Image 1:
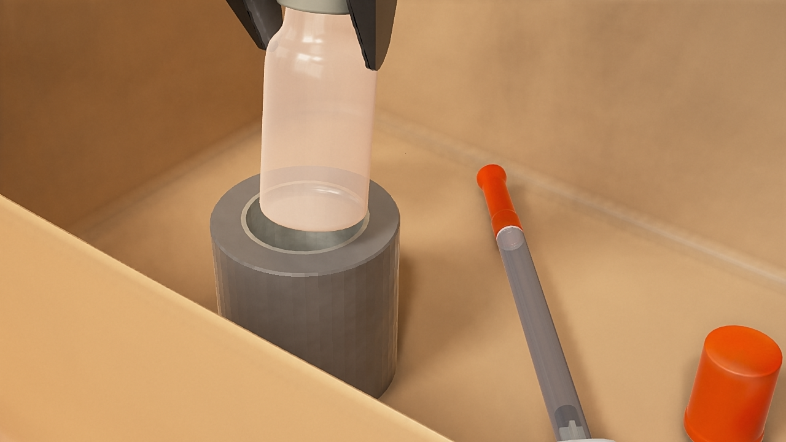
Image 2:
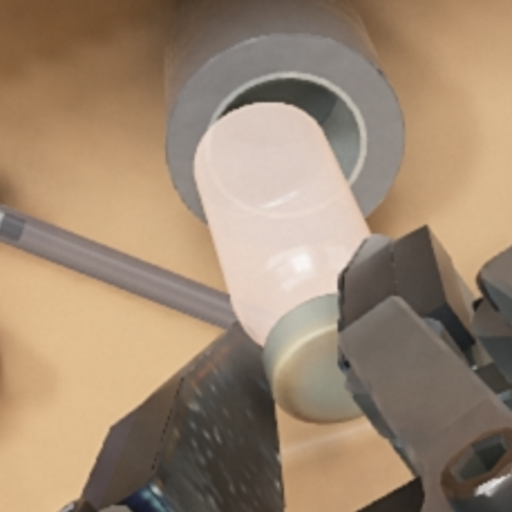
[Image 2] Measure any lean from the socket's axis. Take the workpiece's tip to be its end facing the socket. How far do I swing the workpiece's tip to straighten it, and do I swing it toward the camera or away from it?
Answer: 11°, away from the camera

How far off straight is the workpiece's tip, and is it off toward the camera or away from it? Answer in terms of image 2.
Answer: 11°, toward the camera

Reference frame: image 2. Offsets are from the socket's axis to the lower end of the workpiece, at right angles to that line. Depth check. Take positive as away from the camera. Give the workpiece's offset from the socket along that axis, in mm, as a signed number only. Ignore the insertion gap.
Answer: -2

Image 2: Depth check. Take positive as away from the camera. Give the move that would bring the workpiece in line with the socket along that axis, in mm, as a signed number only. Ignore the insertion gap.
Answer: +2

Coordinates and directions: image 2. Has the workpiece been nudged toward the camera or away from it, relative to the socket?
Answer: Toward it

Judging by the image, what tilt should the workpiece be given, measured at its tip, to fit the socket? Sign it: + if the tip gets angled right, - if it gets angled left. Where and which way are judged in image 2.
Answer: 7°

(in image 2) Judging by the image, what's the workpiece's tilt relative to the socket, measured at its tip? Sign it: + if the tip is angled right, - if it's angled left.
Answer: -7°

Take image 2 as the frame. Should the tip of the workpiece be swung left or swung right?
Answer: It should be swung right.

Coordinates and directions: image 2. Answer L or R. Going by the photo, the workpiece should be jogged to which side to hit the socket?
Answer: R
